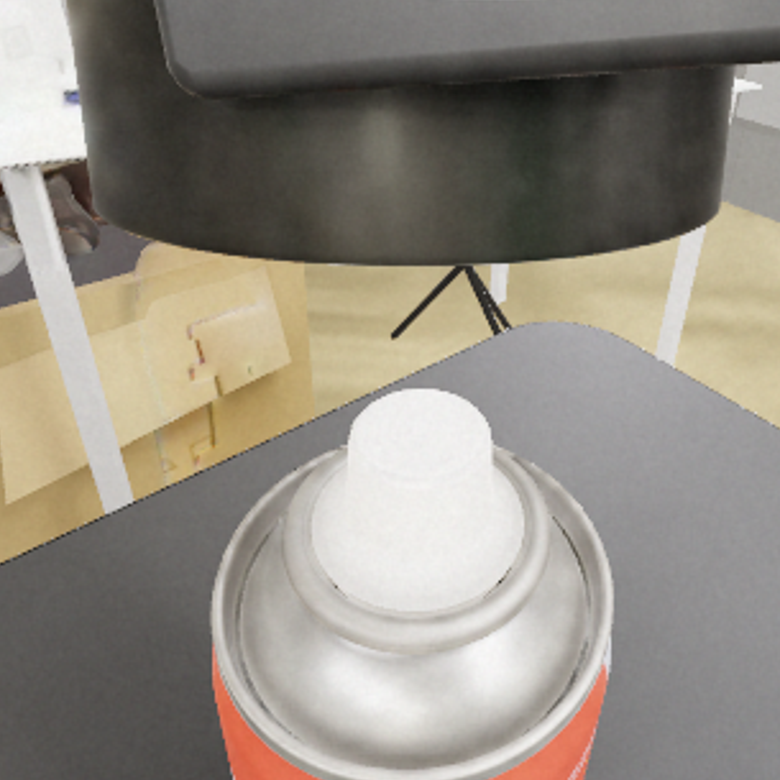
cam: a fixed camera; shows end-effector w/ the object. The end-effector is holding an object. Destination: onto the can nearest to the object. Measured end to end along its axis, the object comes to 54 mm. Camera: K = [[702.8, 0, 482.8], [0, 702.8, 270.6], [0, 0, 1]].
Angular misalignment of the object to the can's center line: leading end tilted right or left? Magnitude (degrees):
1° right
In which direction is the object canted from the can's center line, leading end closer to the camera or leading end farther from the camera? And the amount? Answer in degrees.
12° closer
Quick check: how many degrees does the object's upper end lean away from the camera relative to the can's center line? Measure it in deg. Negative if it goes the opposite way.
+12
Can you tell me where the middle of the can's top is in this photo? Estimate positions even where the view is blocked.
(422, 429)
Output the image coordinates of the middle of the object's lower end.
(419, 185)
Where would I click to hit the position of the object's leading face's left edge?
(121, 183)
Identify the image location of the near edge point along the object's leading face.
(412, 269)
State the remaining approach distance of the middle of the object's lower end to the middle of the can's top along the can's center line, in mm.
30 mm
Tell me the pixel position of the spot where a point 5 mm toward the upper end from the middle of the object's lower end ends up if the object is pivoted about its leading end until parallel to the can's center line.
(419, 132)
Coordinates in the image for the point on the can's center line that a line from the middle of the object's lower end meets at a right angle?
(427, 180)
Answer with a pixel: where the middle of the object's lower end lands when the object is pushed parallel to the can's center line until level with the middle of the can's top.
(414, 437)
